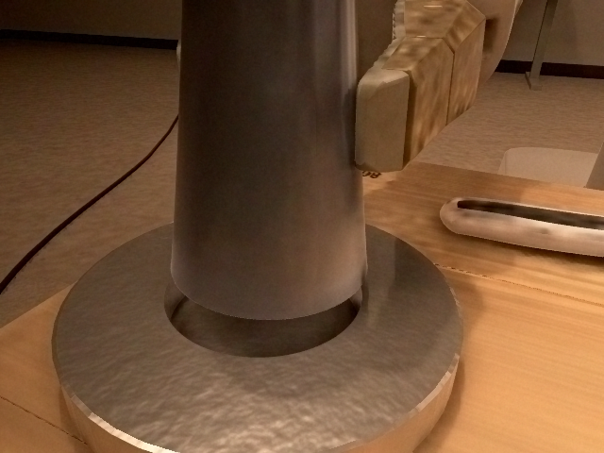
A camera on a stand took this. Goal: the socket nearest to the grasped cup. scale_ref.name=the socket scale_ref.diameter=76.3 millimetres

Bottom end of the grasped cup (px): (270, 260)
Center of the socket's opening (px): (264, 287)
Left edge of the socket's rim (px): (165, 290)
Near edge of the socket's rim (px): (265, 357)
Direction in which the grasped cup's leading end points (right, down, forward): [-0.04, 0.90, 0.44]
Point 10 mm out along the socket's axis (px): (264, 266)
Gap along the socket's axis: 10.3 mm
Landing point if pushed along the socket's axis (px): (270, 282)
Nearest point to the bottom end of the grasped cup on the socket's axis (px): (263, 265)
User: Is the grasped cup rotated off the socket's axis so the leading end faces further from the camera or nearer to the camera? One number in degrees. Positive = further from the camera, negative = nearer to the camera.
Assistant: -1
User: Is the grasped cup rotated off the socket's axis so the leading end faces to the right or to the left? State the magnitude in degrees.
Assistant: 1° left
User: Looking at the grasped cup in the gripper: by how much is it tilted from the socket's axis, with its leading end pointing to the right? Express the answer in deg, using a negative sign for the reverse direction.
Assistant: -1
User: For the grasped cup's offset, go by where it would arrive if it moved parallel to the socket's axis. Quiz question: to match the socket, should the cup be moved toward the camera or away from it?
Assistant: Toward it
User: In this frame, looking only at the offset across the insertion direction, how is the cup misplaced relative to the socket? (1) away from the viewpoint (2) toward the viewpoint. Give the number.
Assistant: 1
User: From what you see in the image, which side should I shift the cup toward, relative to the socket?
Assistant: The left
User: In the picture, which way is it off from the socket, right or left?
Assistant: right
